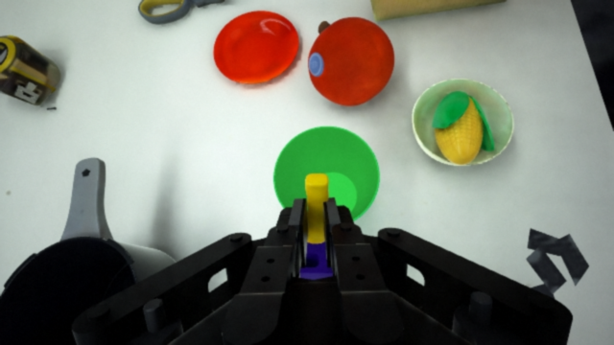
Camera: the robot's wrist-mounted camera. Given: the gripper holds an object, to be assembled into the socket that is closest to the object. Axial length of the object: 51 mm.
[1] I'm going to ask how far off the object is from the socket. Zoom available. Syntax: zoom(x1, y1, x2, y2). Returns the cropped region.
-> zoom(260, 160, 380, 280)
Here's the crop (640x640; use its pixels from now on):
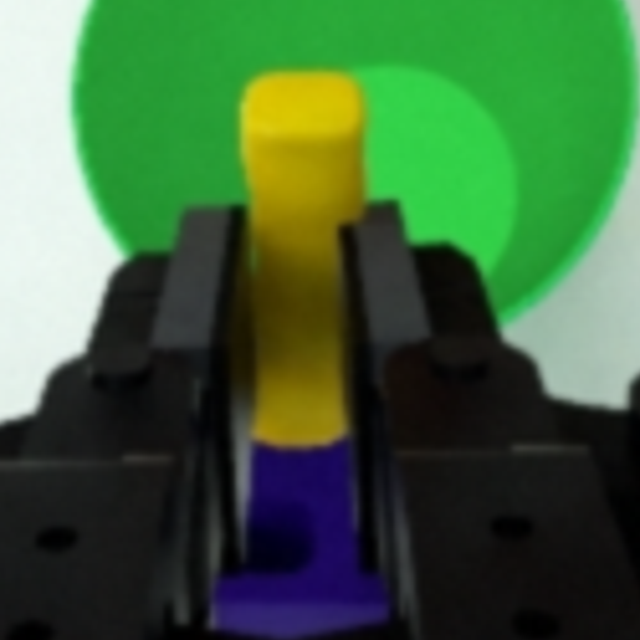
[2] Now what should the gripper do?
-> Shift the object 4.1 mm left and 1.8 mm toward the camera. Then push it straight in.
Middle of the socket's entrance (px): (263, 535)
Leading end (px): (297, 418)
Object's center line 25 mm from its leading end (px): (299, 280)
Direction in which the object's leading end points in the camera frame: [0.01, 0.75, 0.66]
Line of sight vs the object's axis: 36°
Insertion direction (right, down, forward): [0.01, 0.74, 0.67]
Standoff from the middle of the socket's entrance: 23.5 mm
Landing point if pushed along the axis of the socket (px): (295, 523)
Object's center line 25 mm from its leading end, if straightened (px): (301, 283)
